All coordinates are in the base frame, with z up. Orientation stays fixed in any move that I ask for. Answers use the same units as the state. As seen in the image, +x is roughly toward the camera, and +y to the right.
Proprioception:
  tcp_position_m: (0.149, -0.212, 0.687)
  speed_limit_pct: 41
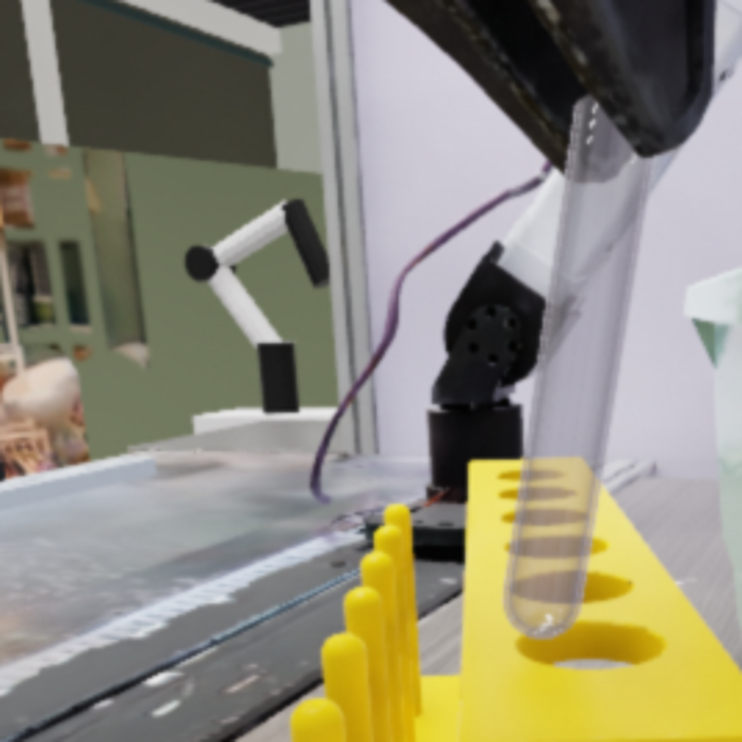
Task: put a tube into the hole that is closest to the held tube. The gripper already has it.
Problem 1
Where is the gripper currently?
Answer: (0.149, -0.212, 0.687)
